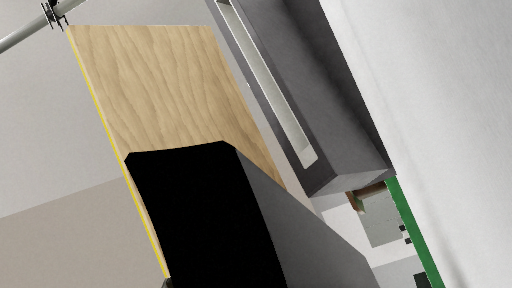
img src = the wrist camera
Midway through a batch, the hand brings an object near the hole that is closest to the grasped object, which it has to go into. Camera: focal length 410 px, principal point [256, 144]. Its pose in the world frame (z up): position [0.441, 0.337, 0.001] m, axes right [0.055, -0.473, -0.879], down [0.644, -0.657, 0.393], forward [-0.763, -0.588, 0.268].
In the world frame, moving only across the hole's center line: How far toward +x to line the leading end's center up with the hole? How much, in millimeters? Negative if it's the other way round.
-15.0
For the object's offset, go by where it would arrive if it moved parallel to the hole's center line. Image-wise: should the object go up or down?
Up
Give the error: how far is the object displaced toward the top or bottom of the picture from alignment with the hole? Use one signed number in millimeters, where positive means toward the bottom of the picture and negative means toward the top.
+18.4 mm
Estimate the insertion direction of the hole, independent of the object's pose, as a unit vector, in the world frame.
[-0.50, -0.73, -0.47]
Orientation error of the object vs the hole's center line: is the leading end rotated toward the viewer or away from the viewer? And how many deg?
away, 4°
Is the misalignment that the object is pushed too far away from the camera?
No
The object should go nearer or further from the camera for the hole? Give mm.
Further, 7.6 mm.
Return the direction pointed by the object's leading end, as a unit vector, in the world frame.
[-0.62, -0.61, -0.50]
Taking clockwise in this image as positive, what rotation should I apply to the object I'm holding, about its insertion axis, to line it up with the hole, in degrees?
-11°
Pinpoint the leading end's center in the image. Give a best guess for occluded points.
[249, 116]
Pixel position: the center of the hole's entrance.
[257, 64]
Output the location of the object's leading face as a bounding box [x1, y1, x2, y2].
[205, 25, 298, 214]
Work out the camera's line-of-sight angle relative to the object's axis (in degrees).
46°
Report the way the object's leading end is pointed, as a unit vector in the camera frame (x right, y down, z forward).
[0.69, -0.20, 0.70]
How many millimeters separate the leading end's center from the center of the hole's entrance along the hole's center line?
8.5 mm
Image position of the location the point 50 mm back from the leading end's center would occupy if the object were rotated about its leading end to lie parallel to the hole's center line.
[107, 112]
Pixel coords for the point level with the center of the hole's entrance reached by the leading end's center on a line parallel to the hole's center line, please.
[267, 117]
